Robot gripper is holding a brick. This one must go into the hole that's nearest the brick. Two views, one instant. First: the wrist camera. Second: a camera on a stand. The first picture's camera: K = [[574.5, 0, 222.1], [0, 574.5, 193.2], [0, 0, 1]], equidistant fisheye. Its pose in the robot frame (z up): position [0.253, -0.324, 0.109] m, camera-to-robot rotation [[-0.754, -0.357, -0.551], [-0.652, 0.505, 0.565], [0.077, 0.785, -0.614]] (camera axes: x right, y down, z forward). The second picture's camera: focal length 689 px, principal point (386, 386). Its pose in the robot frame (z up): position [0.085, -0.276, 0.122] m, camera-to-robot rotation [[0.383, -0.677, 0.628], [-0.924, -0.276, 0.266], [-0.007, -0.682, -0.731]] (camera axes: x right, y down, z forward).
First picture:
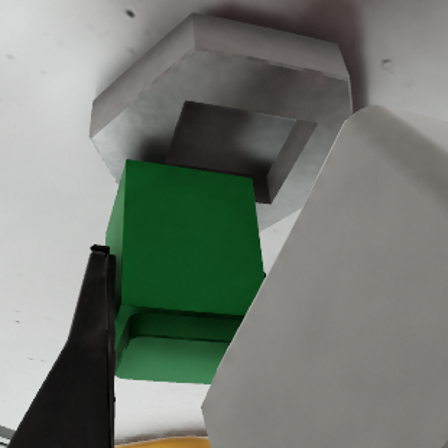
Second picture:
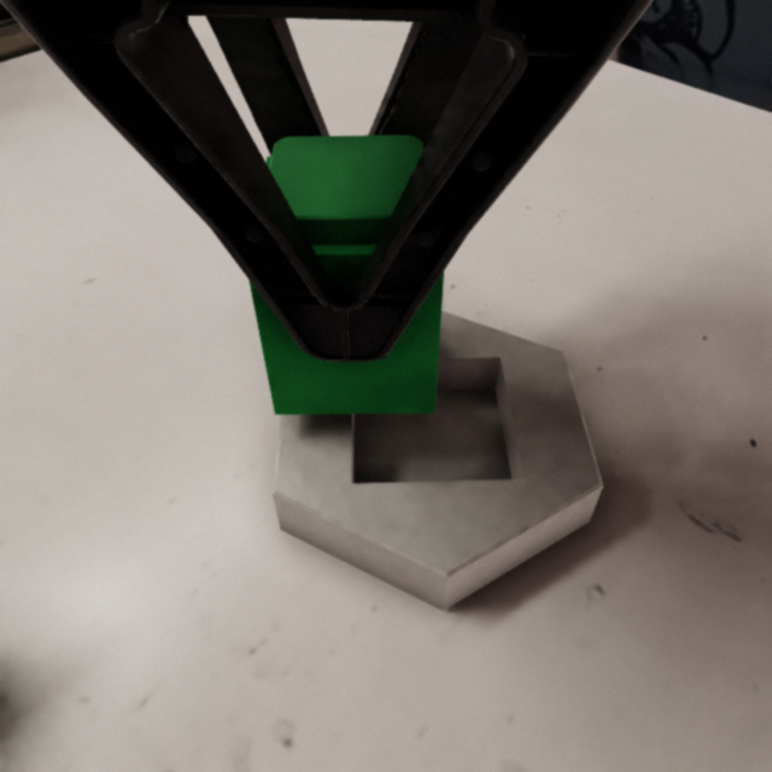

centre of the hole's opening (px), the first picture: (232, 158)
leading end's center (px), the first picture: (174, 206)
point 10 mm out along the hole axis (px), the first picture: (236, 189)
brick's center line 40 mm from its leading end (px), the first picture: (179, 349)
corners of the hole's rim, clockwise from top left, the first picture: (184, 100), (318, 123), (270, 204), (154, 190)
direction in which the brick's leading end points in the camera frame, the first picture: [-0.07, -0.79, 0.61]
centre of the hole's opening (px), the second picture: (431, 415)
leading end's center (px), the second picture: (356, 358)
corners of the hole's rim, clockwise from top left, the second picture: (352, 360), (500, 357), (524, 478), (351, 483)
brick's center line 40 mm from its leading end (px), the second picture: (347, 190)
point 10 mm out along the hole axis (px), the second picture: (433, 382)
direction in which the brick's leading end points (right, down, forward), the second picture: [0.01, 0.69, 0.73]
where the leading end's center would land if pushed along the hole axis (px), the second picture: (357, 376)
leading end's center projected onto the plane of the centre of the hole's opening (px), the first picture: (174, 189)
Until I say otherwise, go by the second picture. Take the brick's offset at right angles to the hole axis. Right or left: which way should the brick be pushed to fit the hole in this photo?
It should be pushed to the right.
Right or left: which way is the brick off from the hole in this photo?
It's off to the left.
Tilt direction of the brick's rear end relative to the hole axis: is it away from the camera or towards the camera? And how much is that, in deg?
0°
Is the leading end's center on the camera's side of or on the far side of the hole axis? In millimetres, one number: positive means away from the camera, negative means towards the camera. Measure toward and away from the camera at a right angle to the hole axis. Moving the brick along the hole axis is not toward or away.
11.0
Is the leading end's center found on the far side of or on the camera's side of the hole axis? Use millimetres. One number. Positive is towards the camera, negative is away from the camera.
-11.0
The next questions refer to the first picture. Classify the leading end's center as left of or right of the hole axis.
left
